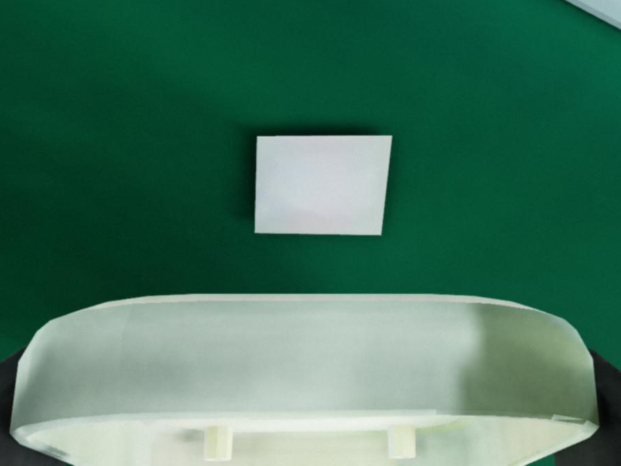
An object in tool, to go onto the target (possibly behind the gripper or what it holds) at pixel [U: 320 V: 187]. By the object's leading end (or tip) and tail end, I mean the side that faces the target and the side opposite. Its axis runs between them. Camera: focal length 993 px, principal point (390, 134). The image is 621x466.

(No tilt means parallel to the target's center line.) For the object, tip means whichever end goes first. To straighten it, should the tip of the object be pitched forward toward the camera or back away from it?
The tip should be pitched back away from the camera.
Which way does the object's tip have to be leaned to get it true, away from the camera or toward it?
Away
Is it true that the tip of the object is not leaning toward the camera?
No
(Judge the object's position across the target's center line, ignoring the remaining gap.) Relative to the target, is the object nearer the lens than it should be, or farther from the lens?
Nearer
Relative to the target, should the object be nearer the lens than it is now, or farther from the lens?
Farther
